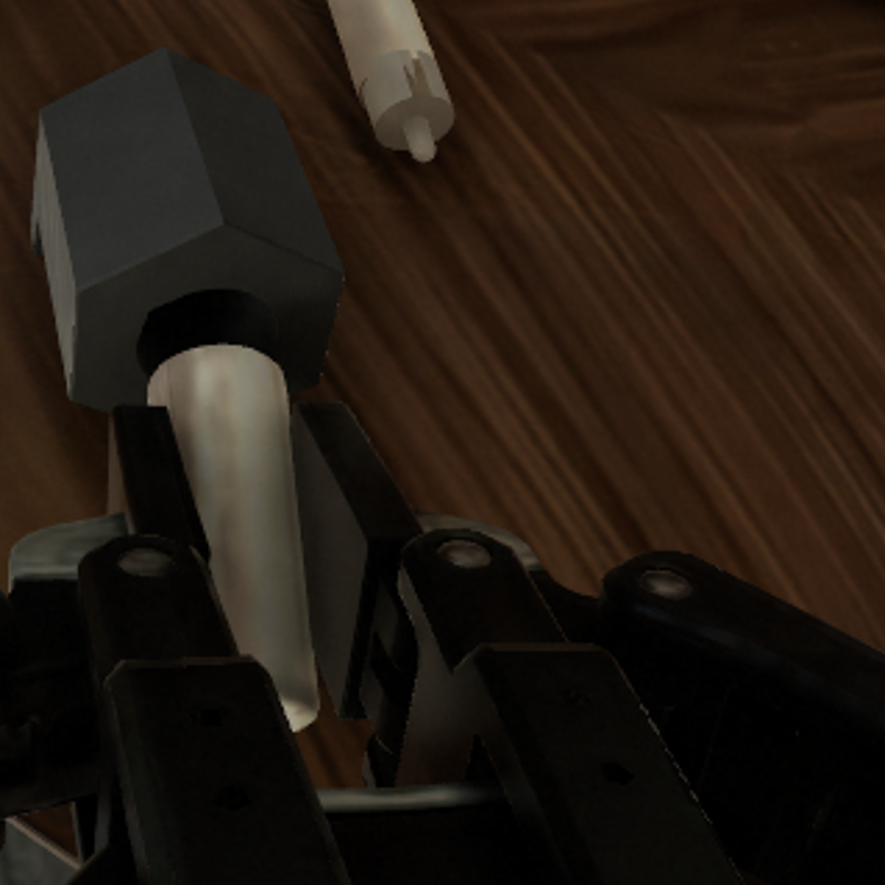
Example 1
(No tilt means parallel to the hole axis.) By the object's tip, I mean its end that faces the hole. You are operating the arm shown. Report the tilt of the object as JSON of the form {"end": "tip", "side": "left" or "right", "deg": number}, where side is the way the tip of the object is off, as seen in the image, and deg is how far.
{"end": "tip", "side": "right", "deg": 8.3}

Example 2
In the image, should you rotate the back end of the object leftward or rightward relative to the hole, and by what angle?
Rightward, 8.3°

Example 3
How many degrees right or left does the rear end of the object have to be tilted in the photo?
8.3° right.

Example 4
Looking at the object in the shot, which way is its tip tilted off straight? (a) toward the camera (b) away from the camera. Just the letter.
a
